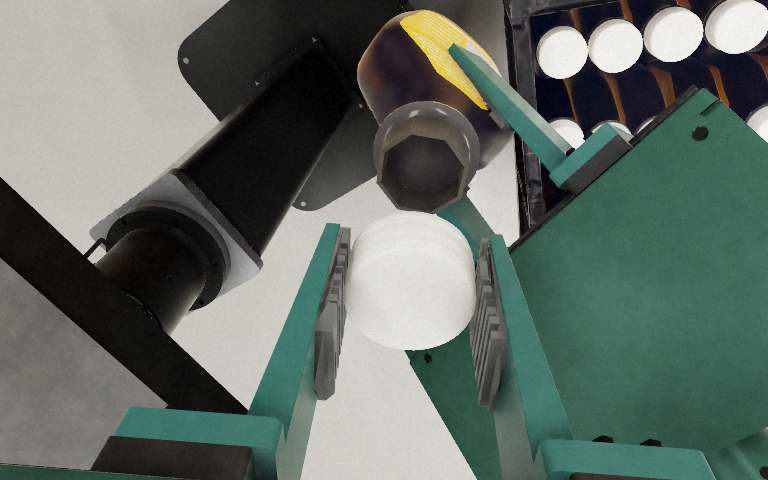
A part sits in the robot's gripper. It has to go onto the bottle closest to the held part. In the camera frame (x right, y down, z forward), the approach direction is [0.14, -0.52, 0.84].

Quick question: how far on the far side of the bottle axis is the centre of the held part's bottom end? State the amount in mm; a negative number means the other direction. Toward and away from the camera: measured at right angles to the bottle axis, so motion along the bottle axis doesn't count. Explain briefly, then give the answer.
Leading end at [411, 263], bottle at [421, 175]
Gap along the axis ≈ 31.1 mm
Pushed straight on, it lands at [419, 213]
Its miss has a component of 38.2 px to the far side
Scale that way ≈ 2.61 px/mm
Offset = 38.2 / 2.61 = 14.6 mm
=> +14.6

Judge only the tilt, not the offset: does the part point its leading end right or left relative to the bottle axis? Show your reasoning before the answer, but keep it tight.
Leading end at [411, 263]
10 mm back along its center line: [410, 283]
If it were straight, that would be at [407, 283]
The difference has a component of 2.2 px right
At about 3.52 px/mm, that's 2.2 / 3.52 = 0.6 mm
Its back end leans asin(0.6 / 10) = 3° that way, so its leading end points left
=> Left
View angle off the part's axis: 35 degrees
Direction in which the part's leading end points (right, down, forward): [0.07, -0.54, 0.84]
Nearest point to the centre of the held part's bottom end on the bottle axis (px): [412, 221]
